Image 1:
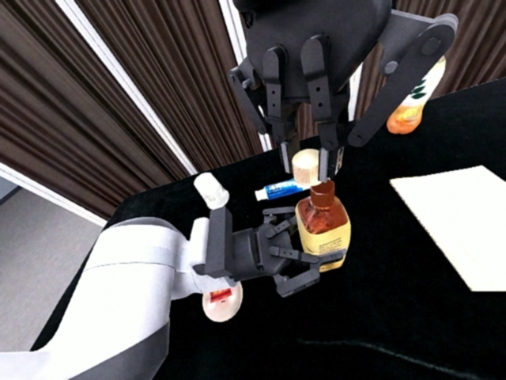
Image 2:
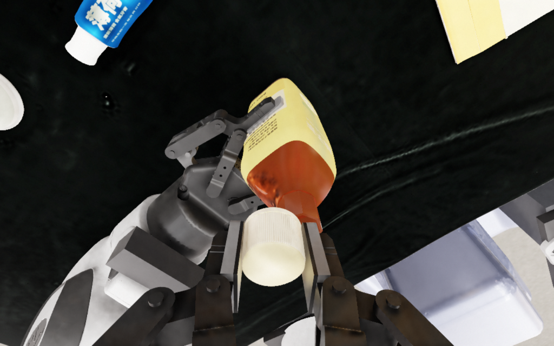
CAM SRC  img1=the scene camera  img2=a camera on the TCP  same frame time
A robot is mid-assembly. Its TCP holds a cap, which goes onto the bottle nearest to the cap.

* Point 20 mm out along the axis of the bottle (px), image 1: (322, 171)
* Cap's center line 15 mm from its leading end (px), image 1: (308, 165)
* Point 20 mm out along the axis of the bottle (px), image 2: (305, 258)
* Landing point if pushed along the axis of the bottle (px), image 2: (272, 224)
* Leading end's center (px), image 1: (309, 176)
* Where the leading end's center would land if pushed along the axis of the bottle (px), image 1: (309, 178)
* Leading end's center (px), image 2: (272, 229)
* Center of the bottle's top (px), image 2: (300, 230)
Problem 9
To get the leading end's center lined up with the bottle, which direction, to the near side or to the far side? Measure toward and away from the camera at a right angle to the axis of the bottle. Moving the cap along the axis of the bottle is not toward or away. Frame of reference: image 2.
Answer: Far side
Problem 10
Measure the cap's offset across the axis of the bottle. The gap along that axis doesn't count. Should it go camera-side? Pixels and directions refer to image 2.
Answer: No.
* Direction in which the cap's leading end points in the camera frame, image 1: [0.30, 0.65, 0.70]
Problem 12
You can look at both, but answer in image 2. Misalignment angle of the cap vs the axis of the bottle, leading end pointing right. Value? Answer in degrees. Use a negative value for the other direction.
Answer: +1
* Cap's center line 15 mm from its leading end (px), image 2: (273, 249)
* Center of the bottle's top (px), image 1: (322, 185)
